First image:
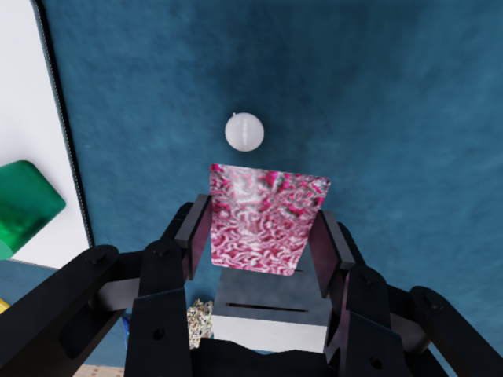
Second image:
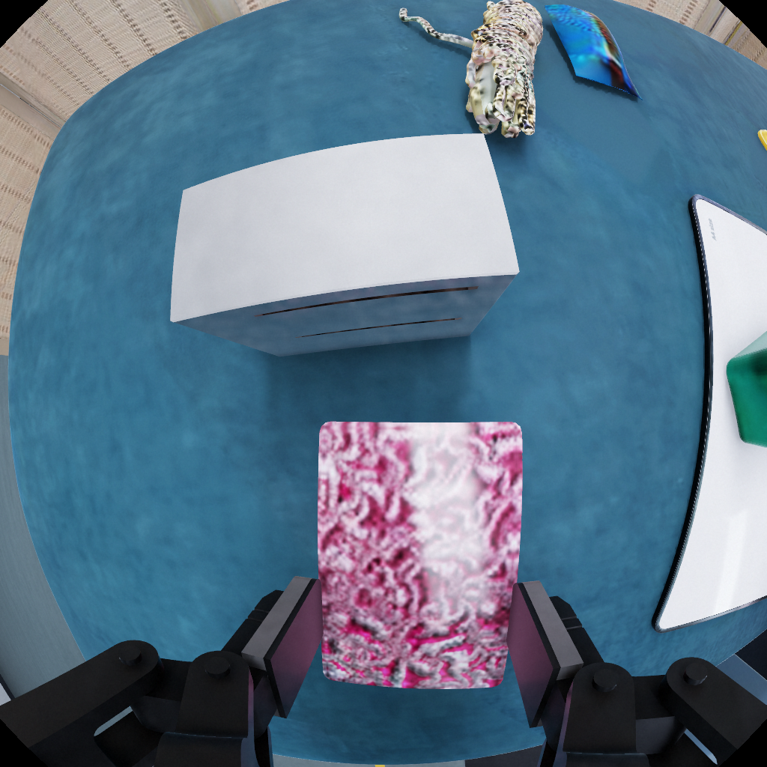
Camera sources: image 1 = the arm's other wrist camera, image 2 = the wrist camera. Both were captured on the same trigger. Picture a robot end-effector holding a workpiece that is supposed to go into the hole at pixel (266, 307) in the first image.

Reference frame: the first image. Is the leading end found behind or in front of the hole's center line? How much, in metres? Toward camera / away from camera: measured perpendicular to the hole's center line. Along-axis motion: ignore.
Behind, 0.0060 m
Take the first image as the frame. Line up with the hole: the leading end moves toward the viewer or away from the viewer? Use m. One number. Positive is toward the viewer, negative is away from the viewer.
0.0060
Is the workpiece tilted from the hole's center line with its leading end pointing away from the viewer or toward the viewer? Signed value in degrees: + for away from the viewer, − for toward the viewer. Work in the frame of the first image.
7
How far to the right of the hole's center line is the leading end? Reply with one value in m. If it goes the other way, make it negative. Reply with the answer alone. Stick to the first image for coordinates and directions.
-0.0125
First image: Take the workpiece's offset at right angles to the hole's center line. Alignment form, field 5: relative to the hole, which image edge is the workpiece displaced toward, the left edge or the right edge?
Left edge
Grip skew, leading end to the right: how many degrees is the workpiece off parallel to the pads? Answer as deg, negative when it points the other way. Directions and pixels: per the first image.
0
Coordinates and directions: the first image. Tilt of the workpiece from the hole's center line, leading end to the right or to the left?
Left
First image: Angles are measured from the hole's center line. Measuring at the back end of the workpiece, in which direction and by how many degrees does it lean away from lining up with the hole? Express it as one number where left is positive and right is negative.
-6°
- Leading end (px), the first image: (251, 270)
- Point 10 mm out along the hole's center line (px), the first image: (267, 300)
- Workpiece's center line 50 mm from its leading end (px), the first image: (261, 222)
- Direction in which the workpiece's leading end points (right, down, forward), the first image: [-0.10, 0.77, 0.63]
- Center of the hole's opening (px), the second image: (361, 299)
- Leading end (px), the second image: (420, 422)
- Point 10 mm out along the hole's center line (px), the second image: (364, 335)
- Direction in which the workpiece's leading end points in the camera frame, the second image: [0.02, -0.98, 0.17]
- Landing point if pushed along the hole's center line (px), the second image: (408, 300)
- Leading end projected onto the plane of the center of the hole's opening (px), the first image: (250, 298)
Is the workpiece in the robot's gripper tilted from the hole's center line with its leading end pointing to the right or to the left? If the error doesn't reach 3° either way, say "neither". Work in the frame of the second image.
Right
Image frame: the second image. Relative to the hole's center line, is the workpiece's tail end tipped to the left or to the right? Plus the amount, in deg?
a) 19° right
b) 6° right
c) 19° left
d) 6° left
d
